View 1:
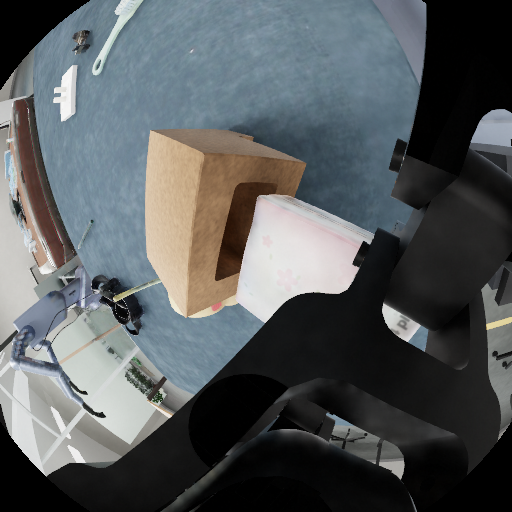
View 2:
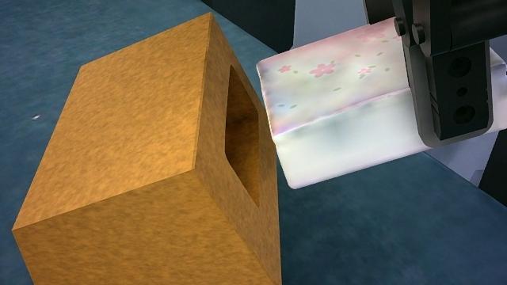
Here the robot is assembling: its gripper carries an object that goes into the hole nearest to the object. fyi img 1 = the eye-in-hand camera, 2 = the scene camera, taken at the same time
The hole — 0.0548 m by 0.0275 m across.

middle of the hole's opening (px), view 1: (244, 234)
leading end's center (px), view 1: (258, 247)
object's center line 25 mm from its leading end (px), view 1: (304, 273)
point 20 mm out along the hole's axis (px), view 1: (273, 258)
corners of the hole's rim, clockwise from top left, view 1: (234, 182), (279, 182), (250, 267), (213, 283)
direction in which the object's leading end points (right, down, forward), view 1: [-0.76, -0.46, 0.45]
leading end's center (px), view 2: (269, 121)
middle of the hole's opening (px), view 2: (243, 130)
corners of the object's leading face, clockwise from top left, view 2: (254, 60), (272, 109), (288, 191), (267, 137)
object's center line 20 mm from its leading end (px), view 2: (323, 104)
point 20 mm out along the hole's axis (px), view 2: (295, 112)
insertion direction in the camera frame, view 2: [-0.91, 0.31, 0.27]
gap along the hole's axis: 10 mm
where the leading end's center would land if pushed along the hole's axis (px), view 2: (243, 130)
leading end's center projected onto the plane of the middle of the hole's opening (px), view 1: (243, 235)

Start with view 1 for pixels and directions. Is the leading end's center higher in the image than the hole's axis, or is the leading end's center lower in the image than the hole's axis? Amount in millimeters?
0 mm

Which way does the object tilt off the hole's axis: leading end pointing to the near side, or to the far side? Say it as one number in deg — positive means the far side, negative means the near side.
-1

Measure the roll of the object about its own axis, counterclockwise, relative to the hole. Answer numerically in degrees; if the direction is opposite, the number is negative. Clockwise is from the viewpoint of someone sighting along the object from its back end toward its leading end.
-4

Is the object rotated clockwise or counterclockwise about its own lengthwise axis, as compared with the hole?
clockwise

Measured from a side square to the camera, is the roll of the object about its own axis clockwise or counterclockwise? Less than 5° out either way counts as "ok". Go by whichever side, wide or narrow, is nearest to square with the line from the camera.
counterclockwise

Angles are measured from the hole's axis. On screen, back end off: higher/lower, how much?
Higher, 9°
